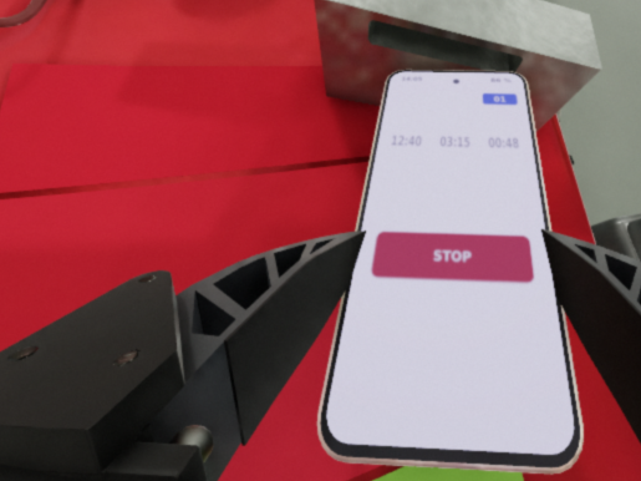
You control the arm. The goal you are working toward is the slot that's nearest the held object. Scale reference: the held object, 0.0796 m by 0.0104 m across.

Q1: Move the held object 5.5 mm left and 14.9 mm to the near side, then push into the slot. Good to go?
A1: No. Tilt the held object's back end 8 deg to the far side, pivoting on its leading end. Turn it 16 deg clockwise, as seen from its back end. Then make that move, and slide it straight in.
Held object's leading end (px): (456, 75)
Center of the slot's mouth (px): (447, 50)
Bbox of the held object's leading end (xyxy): [396, 68, 517, 83]
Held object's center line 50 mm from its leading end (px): (454, 143)
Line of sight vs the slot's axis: 44 deg
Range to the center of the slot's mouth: 17.9 cm
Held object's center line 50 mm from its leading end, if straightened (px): (454, 151)
